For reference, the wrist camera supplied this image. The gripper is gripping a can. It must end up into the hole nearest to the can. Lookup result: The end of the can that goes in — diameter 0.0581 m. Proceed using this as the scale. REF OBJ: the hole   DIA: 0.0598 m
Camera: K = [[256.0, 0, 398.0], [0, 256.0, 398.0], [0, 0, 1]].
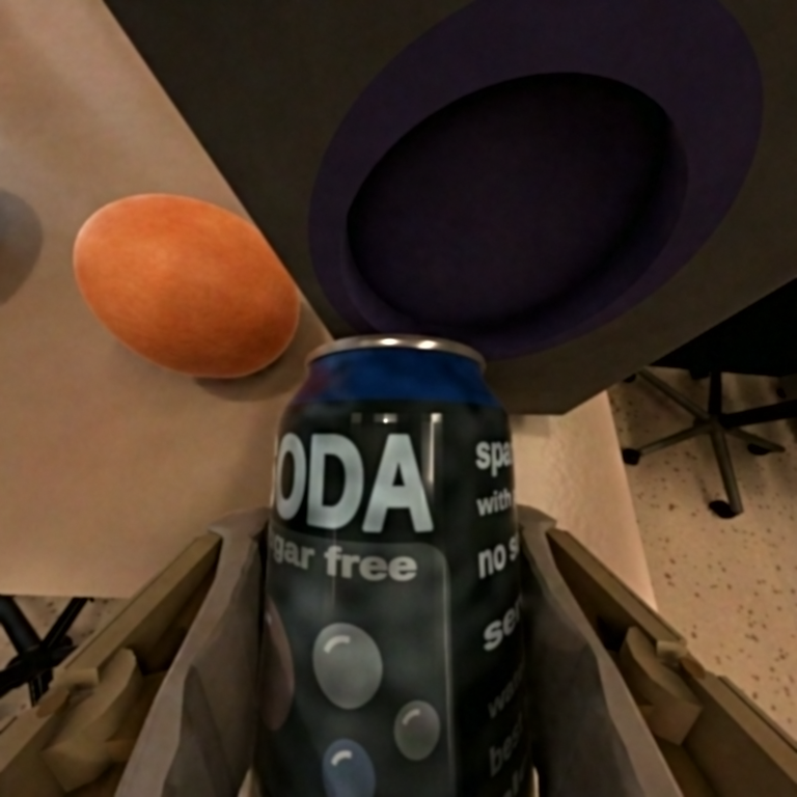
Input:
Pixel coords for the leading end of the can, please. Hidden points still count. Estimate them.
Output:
x=395, y=368

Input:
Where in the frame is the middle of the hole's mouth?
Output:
x=481, y=286

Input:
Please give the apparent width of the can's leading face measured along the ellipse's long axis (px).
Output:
179 px

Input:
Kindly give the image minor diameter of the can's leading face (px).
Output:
53 px

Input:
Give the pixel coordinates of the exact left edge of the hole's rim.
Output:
x=346, y=290

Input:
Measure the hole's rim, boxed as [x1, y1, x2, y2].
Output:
[340, 73, 687, 355]

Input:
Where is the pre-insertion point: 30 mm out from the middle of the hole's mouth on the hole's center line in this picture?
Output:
x=489, y=423

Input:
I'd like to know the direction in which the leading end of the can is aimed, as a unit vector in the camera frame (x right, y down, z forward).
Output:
[0.01, -0.99, 0.16]

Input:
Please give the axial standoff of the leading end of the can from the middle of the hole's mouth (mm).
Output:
5.5 mm

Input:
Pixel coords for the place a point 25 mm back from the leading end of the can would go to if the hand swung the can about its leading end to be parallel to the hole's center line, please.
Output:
x=389, y=446

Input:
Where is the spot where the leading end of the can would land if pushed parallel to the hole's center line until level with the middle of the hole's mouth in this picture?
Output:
x=396, y=352

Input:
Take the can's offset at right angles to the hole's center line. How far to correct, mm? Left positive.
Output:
-21.5 mm

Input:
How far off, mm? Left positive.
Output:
21.5 mm

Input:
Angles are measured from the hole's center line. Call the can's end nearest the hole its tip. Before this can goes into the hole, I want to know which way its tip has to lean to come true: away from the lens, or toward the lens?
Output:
Away from the lens

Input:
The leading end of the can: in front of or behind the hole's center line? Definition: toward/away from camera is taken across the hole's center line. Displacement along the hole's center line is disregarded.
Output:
behind

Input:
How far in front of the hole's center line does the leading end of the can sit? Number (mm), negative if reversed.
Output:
-28.3
